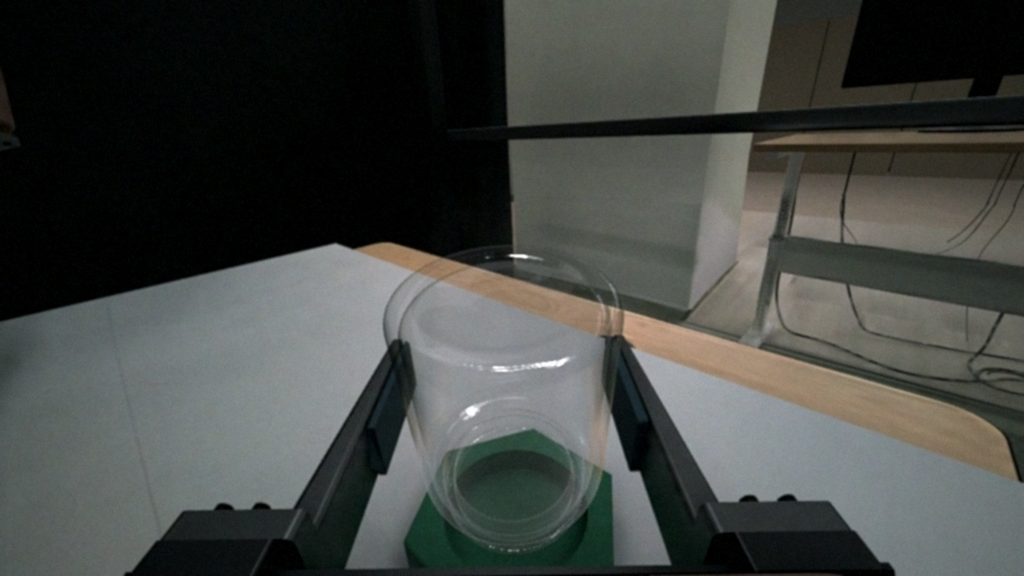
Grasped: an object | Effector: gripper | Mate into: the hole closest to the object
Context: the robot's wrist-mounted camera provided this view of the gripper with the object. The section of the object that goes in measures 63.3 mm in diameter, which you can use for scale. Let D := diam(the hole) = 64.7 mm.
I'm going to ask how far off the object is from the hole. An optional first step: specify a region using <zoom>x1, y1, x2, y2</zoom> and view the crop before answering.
<zoom>370, 136, 810, 576</zoom>
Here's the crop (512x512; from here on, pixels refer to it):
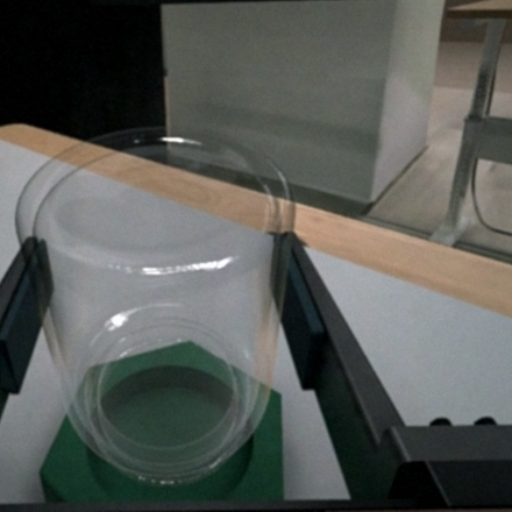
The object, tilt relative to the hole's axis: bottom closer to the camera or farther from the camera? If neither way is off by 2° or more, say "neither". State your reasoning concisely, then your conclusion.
Bottom at [168, 401]
50 mm back along its center line: [162, 313]
If it were straight, that would be at [162, 296]
The difference has a component of 15.4 px closer to the camera
At about 1.88 px/mm, that's 15.4 / 1.88 = 8.2 mm
Its upper end leans asin(8.2 / 50) = 9° that way, so its bottom points farther from the camera
Answer: farther
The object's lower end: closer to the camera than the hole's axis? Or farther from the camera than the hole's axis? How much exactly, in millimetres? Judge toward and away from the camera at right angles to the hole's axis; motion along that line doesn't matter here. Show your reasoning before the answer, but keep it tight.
Bottom at [168, 401], hole at [169, 429]
Gap along the axis ≈ 8.9 mm
Pushed straight in, it lands at [168, 418]
Its miss has a component of 11.0 px farther from the camera
Scale that way ≈ 2.24 px/mm
Offset = 11.0 / 2.24 = 4.9 mm
Answer: 4.9 mm farther
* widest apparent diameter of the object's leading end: 157 px
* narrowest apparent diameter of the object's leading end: 150 px
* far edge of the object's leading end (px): [164, 337]
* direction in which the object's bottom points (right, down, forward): [0.04, 0.85, 0.53]
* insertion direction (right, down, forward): [0.04, 0.92, 0.38]
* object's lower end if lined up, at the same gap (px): [168, 412]
